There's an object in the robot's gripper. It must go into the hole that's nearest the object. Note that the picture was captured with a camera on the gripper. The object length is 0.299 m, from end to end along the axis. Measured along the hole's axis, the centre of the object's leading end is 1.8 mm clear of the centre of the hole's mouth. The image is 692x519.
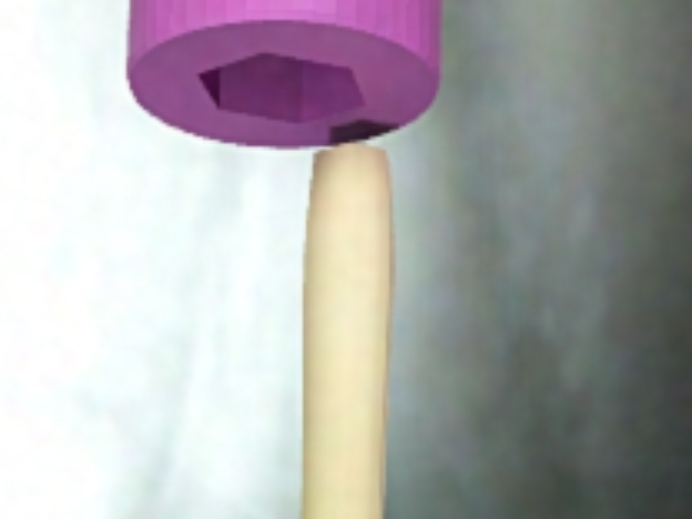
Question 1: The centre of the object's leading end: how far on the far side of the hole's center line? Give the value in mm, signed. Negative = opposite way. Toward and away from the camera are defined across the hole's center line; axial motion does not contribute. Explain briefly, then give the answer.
Leading end at (353, 142), hole at (283, 89)
Gap along the axis ≈ 1.8 mm
Pushed straight in, it lands at (353, 118)
Its miss has a component of 27.4 px away from the camera
Scale that way ≈ 5.69 px/mm
Offset = 27.4 / 5.69 = 4.8 mm
=> 4.8
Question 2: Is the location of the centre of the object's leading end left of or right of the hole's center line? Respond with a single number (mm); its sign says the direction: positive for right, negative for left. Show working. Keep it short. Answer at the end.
Leading end at (353, 142), hole at (283, 89)
Gap along the axis ≈ 1.8 mm
Pushed straight in, it lands at (353, 118)
Its miss has a component of 71.3 px right
Scale that way ≈ 13.98 px/mm
Offset = 71.3 / 13.98 = 5.1 mm
=> 5.1
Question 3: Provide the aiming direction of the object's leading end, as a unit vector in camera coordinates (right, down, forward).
[0.03, -1.00, 0.09]
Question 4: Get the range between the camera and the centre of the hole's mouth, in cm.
13.3 cm
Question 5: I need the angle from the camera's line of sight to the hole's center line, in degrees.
67 degrees
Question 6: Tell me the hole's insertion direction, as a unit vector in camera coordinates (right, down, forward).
[0.03, -1.00, 0.09]
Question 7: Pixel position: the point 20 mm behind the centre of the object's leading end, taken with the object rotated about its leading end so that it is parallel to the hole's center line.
(347, 412)
